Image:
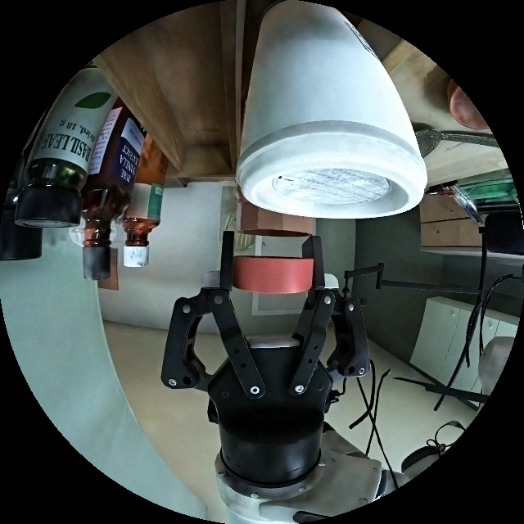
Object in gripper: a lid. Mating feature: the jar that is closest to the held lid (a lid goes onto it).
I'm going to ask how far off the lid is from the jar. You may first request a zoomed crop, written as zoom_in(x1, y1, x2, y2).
zoom_in(200, 180, 330, 310)
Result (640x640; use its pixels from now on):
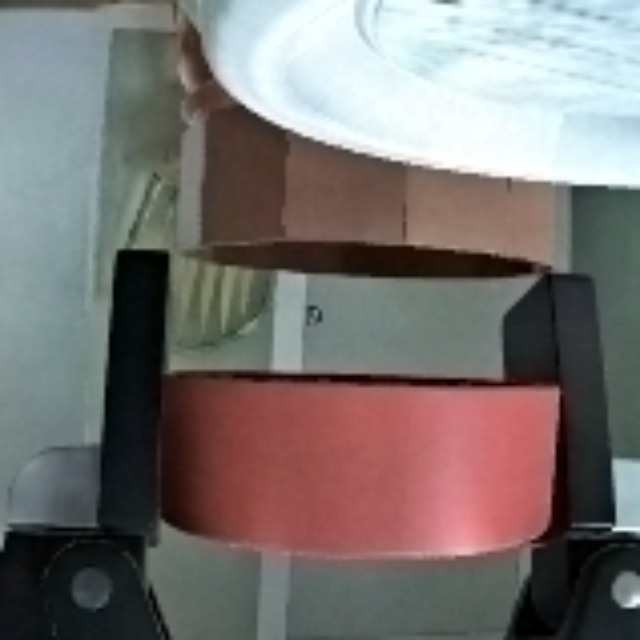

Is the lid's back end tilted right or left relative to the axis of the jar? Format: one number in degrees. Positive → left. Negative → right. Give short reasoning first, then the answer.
Leading end at (355, 377)
20 mm back along its center line: (350, 520)
If it were straight, that would be at (348, 519)
The difference has a component of 2.2 px right
At about 7.13 px/mm, that's 2.2 / 7.13 = 0.3 mm
Its back end leans asin(0.3 / 20) = 1° that way, so its leading end points left
Answer: -1
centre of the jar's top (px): (365, 263)
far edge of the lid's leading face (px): (356, 374)
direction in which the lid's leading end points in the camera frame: [0.03, -1.00, -0.05]
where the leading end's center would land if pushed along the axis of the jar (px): (360, 265)
